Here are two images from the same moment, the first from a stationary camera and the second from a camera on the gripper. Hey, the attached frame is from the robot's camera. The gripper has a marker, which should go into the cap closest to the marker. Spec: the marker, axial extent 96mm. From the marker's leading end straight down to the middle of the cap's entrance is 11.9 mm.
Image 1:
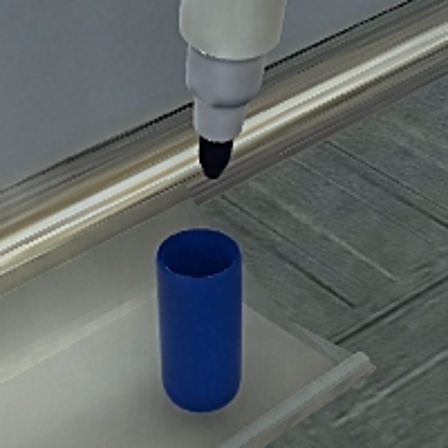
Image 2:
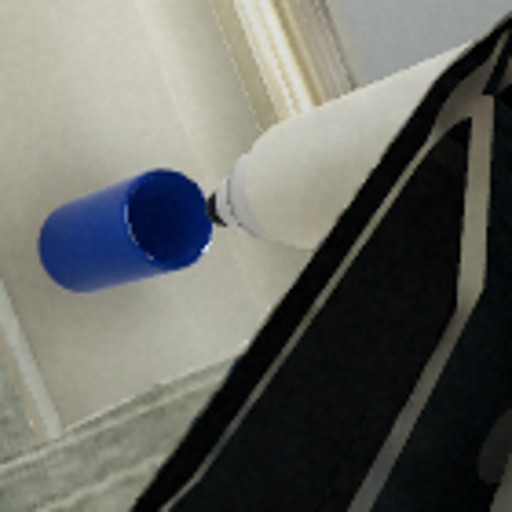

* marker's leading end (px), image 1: (211, 177)
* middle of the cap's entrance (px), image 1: (198, 253)
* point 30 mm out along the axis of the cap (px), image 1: (197, 34)
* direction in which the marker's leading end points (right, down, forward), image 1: [-0.08, 0.75, 0.66]
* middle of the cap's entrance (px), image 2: (168, 218)
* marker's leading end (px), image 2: (213, 211)
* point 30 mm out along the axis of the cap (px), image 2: (329, 165)
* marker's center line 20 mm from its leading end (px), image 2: (301, 184)
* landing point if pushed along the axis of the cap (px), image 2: (156, 229)
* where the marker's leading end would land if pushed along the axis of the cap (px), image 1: (211, 258)
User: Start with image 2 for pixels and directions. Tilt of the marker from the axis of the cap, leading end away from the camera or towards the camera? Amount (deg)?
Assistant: 8 degrees away
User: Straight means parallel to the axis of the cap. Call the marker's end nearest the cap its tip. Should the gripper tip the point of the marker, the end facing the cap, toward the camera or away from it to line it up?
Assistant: Toward the camera
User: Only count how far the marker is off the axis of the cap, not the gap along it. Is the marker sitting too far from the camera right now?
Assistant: No
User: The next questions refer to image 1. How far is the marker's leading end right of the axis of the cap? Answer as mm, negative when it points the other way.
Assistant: 2
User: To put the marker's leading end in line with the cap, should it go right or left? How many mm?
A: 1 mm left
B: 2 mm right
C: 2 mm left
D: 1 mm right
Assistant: C
